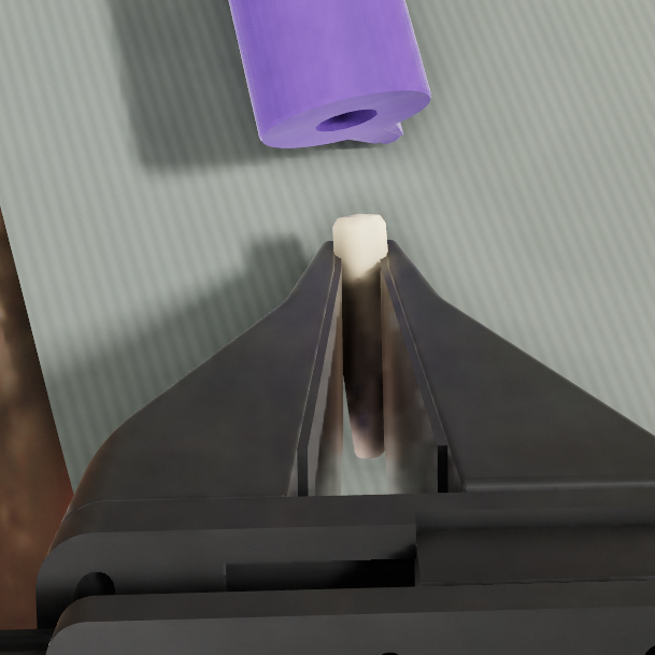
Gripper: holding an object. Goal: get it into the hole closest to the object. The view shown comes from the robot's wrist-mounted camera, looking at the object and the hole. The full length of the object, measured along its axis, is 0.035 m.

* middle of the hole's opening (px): (346, 120)
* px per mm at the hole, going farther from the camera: 1.5

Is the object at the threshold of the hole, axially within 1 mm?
no
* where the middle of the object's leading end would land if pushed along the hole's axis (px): (338, 131)
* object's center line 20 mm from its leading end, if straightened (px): (390, 345)

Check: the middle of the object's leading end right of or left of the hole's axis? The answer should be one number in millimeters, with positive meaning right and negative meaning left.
-2

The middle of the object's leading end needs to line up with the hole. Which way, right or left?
right

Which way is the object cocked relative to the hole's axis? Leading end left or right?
right

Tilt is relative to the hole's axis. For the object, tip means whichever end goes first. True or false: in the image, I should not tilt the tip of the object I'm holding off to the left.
False

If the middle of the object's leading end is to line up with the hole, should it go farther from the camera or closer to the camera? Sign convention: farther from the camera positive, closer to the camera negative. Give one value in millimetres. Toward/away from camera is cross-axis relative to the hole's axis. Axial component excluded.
-6

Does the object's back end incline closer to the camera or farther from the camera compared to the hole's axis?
farther
